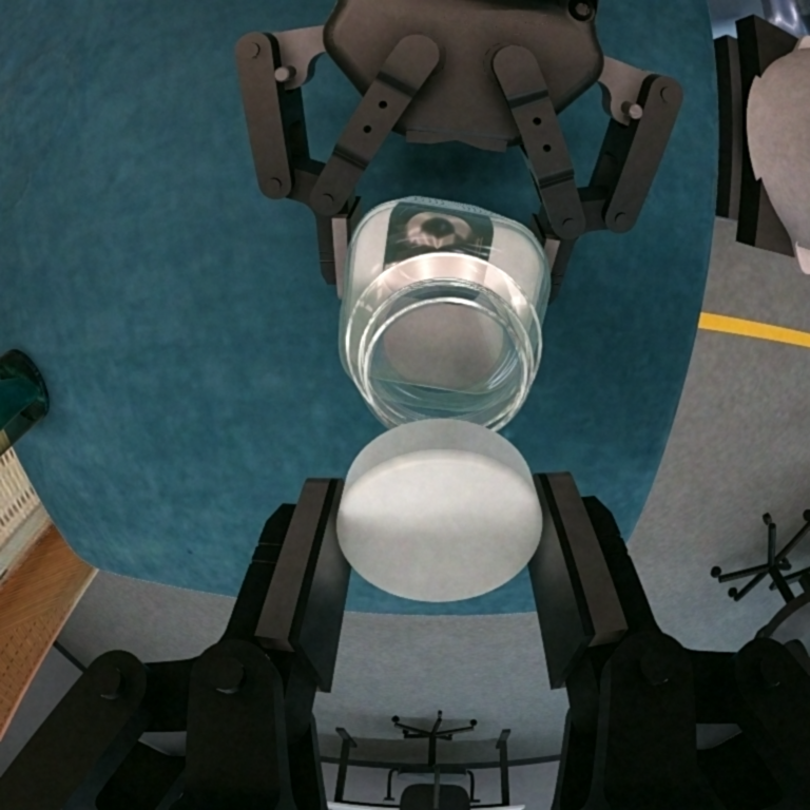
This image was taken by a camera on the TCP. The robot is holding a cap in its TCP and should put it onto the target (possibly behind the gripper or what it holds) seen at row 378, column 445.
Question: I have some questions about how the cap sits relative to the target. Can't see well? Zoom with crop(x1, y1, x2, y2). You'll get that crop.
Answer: crop(160, 180, 610, 630)
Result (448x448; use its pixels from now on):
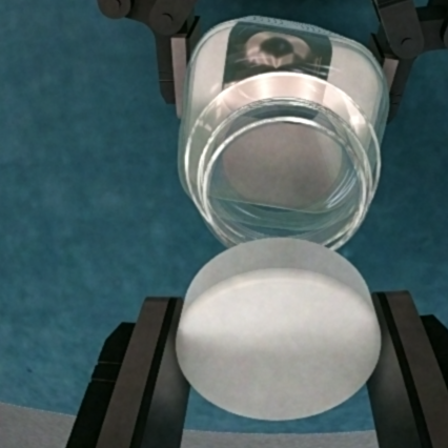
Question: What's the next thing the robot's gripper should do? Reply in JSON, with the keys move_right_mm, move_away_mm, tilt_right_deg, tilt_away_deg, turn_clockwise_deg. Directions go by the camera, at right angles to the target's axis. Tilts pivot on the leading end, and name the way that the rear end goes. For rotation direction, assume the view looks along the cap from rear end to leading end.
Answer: {"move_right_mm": 2.1, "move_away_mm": -23.6, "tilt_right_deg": -1, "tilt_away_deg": 4, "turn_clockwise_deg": 0}
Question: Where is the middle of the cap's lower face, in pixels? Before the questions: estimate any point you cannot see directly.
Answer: [277, 320]
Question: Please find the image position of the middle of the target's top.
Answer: [284, 197]
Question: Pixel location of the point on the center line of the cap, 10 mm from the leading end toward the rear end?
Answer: [278, 354]
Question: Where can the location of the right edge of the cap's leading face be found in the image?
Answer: [371, 316]
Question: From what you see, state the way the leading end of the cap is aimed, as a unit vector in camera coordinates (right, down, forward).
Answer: [0.05, -0.43, 0.90]
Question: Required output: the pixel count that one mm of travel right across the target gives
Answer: 5.2
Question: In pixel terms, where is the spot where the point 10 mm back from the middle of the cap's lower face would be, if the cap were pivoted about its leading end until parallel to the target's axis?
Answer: [278, 356]
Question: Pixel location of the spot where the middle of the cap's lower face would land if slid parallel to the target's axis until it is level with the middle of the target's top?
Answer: [277, 294]
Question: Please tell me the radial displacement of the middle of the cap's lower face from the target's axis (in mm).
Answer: 23.7
